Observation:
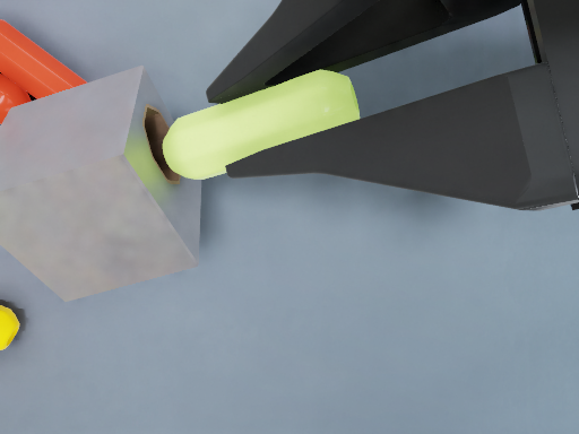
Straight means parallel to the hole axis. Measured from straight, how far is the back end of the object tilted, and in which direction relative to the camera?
10.3°, toward the camera
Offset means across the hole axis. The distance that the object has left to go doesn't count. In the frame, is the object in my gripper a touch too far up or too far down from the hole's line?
down
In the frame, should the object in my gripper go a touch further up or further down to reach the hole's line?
up
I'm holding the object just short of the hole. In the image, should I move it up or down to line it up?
up
